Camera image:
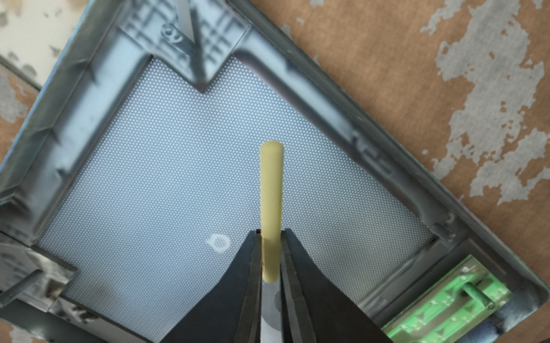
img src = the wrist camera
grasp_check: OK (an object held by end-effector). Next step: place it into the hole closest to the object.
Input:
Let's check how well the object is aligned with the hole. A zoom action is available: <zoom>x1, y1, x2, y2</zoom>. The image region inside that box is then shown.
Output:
<zoom>210, 220, 330, 340</zoom>
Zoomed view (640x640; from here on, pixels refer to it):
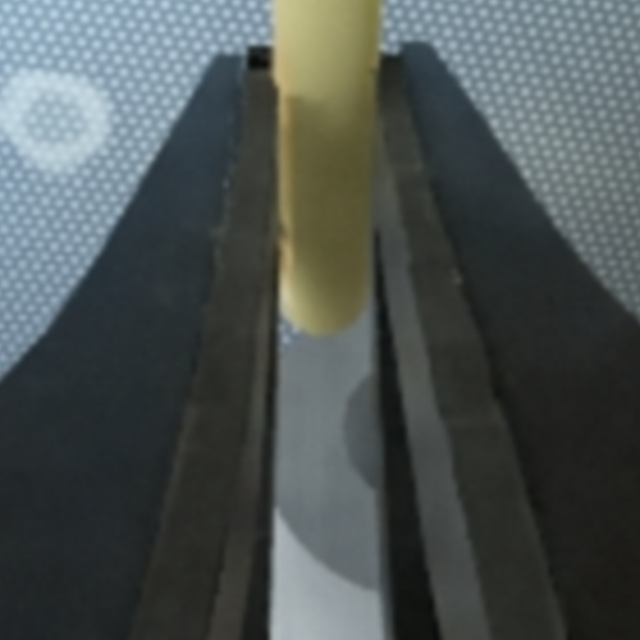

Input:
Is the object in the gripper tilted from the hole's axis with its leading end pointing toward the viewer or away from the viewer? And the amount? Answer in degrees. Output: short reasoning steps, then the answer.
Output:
If it were straight, the object would be seen about 35° from end-on
It's seen about 35° from end-on
Its tail end leans 35 - 35 = 0°
Answer: 0°

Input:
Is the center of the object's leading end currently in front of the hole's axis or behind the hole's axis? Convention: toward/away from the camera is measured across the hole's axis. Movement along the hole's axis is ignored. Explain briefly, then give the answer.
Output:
Leading end at (322, 307), hole at (408, 429)
Gap along the axis ≈ 19.5 mm
Pushed straight in, it lands at (320, 436)
Its miss has a component of 13.5 px toward the viewer
Scale that way ≈ 10.5 px/mm
Offset = 13.5 / 10.5 = 1.3 mm
Answer: In front
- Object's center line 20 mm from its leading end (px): (324, 144)
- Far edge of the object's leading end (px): (326, 270)
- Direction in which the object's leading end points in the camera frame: [-0.02, 0.88, 0.48]
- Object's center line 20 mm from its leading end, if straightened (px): (325, 147)
